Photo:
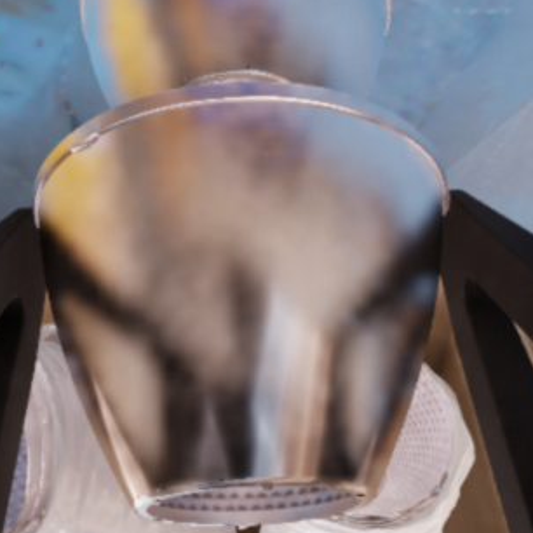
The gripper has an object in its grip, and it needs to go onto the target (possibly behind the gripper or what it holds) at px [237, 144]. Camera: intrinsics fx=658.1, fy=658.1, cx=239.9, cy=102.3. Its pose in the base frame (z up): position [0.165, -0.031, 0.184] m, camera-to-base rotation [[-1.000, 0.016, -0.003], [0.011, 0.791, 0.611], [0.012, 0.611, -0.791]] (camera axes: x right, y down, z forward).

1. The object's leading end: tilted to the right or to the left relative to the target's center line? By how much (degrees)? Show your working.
Leading end at (241, 214)
30 mm back along its center line: (248, 391)
If it were straight, that would be at (243, 372)
The difference has a component of 4.7 px to the right
At about 6.91 px/mm, that's 4.7 / 6.91 = 0.7 mm
Its back end leans asin(0.7 / 30) = 1° that way, so its leading end points to the left
Final answer: left, 1 degree
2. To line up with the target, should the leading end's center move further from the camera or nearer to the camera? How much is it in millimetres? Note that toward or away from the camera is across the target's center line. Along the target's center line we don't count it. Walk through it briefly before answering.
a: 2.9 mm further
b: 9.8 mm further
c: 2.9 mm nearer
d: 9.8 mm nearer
Leading end at (241, 214), target at (237, 144)
Gap along the axis ≈ 7.8 mm
Pushed straight on, it lands at (240, 183)
Its miss has a component of 39.3 px further from the camera
Scale that way ≈ 4.03 px/mm
Offset = 39.3 / 4.03 = 9.8 mm
Final answer: d
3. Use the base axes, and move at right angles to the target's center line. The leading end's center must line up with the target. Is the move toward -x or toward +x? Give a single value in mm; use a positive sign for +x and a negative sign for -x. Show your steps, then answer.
Move to the right ≈ -0.4 mm, along [-1.00, 0.00, 0.00]
Move further from the camera ≈ -9.8 mm, along [0.00, 1.00, 0.00]
x: -0.4 × -1.0 + -9.8 × 0.0 = 0.4 mm
Final answer: 0.4
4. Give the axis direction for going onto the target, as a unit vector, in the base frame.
[0.00, 0.00, -1.00]
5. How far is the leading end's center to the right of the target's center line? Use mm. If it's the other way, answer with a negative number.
0.4
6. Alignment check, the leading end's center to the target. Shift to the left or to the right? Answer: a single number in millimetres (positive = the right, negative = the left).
-0.4
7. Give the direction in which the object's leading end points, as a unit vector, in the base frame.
[0.02, -0.21, -0.98]
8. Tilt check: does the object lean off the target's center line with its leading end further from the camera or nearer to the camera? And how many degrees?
nearer, 12 degrees
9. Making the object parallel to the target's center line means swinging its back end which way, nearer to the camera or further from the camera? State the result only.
nearer
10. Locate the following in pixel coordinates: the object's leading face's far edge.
(241, 298)
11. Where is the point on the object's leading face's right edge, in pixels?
(440, 207)
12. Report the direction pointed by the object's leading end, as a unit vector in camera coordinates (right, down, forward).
[-0.04, -0.76, 0.64]
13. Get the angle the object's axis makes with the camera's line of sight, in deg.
60 degrees
